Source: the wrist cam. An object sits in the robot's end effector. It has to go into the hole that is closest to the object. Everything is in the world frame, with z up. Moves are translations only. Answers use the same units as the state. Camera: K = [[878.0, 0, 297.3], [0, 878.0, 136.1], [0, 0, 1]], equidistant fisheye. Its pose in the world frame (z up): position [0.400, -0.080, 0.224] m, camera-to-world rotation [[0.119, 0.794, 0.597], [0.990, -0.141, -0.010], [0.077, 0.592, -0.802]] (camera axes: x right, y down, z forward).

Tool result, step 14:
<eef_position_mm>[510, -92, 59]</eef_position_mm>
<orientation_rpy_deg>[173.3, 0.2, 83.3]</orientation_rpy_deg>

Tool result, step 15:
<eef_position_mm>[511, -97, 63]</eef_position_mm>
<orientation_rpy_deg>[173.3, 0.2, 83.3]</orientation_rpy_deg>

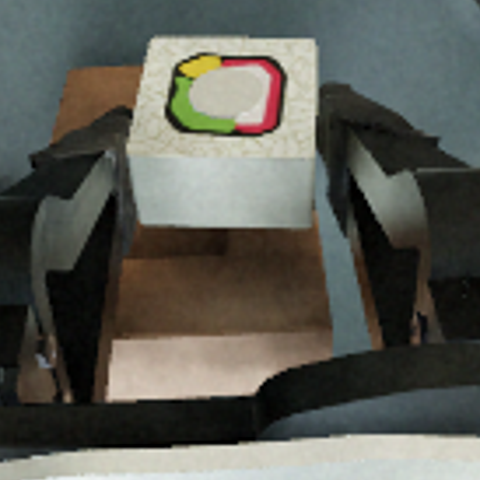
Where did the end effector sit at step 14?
[510, -92, 59]
